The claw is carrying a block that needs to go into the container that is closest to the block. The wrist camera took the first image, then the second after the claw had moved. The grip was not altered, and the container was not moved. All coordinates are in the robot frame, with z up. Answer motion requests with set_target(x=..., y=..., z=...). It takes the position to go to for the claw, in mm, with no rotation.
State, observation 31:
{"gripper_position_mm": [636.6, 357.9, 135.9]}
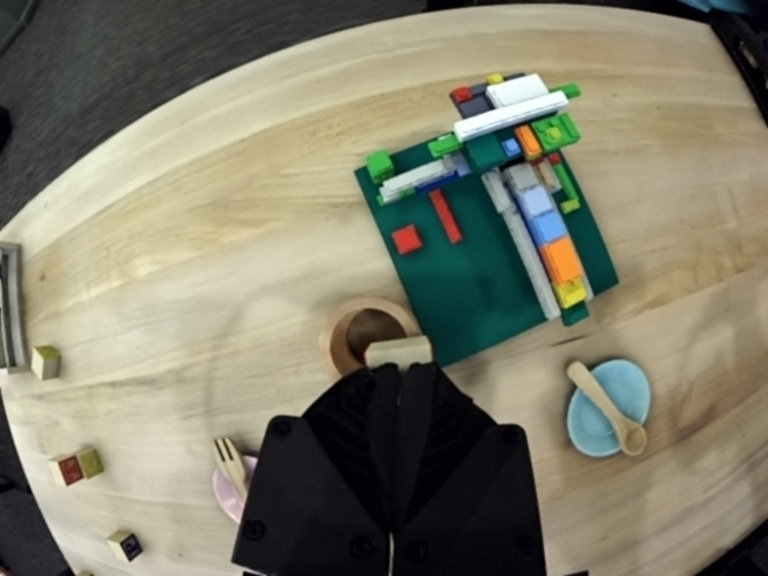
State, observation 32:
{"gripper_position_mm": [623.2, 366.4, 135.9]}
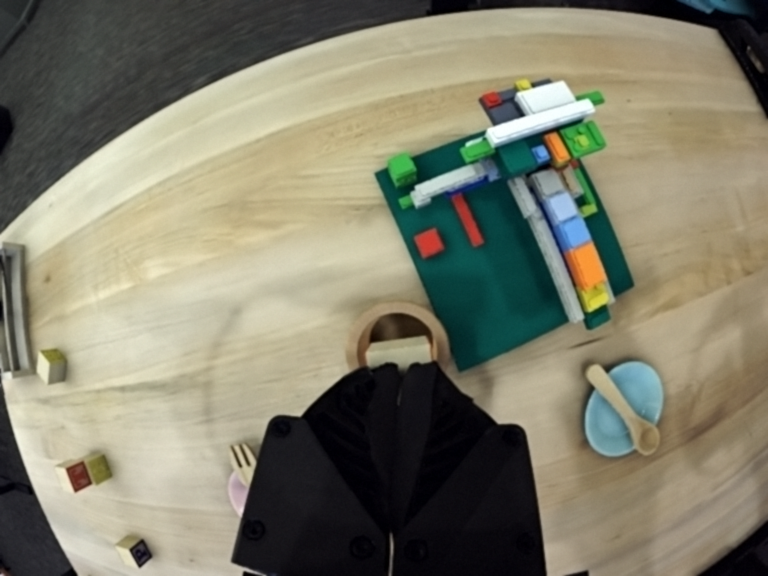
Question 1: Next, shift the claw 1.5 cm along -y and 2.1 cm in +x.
set_target(x=644.2, y=351.4, z=135.9)

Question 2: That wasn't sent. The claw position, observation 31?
[636.6, 357.9, 135.9]
